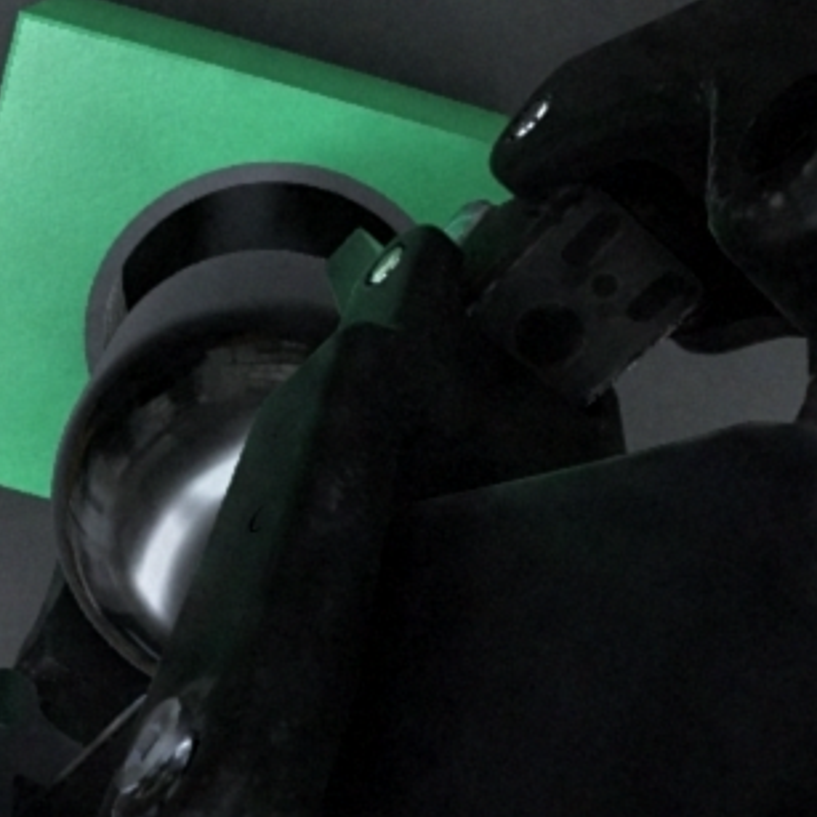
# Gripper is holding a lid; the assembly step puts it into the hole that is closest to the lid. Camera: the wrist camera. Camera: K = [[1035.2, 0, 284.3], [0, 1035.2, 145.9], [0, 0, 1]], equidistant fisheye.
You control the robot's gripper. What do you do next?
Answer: Tilt the lid's rear end 9.8 degrees further from the camera, pivoting on its leading end. Shift the lid 1.9 mm to the right and 7.9 mm nearer to the camera. Then push it straight in.
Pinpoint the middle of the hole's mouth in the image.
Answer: [271, 344]
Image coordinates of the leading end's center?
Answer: [266, 420]
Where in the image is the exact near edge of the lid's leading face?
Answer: [251, 250]
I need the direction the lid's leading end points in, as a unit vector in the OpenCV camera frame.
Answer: [-0.02, -0.05, 1.00]
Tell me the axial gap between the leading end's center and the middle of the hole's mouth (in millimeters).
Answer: 10.9 mm
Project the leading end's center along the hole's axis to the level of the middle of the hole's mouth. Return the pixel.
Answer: [263, 389]
